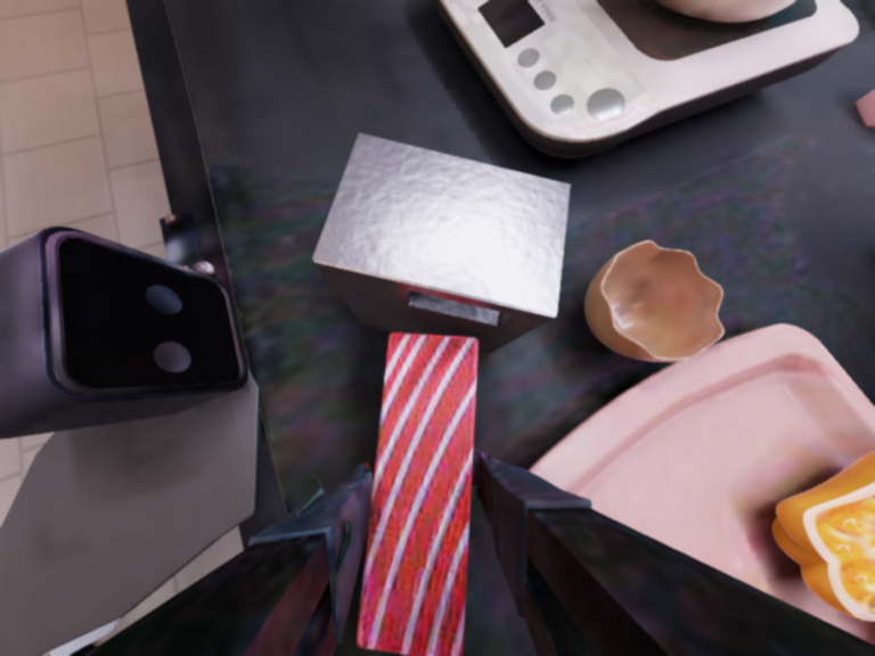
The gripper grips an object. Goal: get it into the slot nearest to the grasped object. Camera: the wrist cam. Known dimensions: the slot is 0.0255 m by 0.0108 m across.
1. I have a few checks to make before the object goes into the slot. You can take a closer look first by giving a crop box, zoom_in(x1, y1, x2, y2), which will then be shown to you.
zoom_in(130, 126, 660, 656)
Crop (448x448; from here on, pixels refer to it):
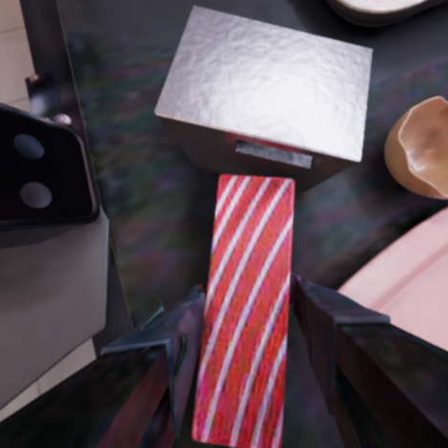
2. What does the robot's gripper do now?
Swing the object's rear end 8° left and 5° towards the camera, pivoting on its leading end. Twist it 7° clockwise, as seen from its rear end. Move the object 4.2 mm right and 12.5 mm towards the camera. Then slide it straight in.
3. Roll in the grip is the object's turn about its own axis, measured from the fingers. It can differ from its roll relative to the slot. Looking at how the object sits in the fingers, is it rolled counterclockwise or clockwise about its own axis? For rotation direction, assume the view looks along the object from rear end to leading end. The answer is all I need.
counterclockwise
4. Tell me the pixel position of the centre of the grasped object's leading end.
x=257, y=177
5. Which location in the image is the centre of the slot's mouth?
x=276, y=154
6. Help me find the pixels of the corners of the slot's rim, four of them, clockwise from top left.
x=233, y=138, x=324, y=159, x=312, y=168, x=234, y=151
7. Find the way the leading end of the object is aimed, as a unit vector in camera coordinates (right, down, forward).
[0.08, -0.98, 0.16]
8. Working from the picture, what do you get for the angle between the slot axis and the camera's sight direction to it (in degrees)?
71°
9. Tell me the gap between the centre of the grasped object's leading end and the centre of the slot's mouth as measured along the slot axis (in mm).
5.2 mm
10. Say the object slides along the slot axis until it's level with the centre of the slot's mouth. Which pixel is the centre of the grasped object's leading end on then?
x=260, y=163
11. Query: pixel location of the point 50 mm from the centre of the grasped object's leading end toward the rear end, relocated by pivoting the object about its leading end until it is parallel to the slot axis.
x=221, y=342
